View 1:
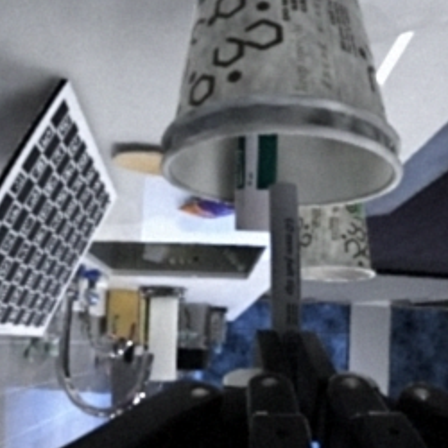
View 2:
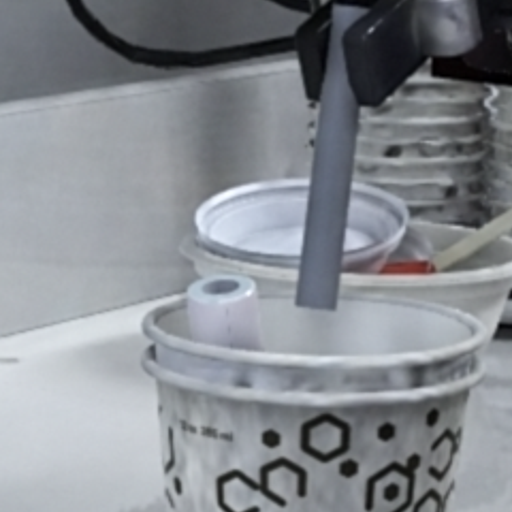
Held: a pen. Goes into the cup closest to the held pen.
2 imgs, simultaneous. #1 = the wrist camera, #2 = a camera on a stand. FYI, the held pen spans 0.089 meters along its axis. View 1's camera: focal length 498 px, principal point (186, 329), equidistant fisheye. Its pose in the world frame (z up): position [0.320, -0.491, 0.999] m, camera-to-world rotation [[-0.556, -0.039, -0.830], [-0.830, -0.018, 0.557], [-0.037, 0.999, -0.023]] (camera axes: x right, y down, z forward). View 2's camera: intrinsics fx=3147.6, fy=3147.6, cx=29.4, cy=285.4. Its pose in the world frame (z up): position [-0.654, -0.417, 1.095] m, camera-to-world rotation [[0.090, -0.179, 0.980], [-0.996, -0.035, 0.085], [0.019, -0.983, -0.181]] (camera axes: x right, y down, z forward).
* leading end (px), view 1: (283, 188)
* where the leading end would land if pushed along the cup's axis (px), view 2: (314, 323)
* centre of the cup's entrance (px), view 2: (313, 323)
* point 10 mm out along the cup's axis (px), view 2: (314, 285)
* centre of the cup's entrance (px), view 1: (281, 177)
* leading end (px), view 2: (315, 307)

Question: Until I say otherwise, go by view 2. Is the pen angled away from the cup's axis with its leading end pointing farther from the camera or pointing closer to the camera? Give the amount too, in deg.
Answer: 7° closer

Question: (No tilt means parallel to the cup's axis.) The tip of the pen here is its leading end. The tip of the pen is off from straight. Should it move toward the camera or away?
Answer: away
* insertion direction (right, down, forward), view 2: [-0.02, 0.98, 0.18]
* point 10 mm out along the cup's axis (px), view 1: (281, 203)

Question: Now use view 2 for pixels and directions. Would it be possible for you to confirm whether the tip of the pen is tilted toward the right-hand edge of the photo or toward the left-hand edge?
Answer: It is tilted toward the left-hand edge.

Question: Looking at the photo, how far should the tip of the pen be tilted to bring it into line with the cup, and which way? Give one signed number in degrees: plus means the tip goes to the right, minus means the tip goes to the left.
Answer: 5°
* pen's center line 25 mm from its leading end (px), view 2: (327, 212)
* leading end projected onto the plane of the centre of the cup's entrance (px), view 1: (282, 177)
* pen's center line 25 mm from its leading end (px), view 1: (284, 251)

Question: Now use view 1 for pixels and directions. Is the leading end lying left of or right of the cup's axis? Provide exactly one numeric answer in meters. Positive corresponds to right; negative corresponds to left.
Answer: 0.001

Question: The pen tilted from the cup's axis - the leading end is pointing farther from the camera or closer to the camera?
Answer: farther

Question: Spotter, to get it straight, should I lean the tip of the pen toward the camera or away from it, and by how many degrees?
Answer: Toward the camera, 9°
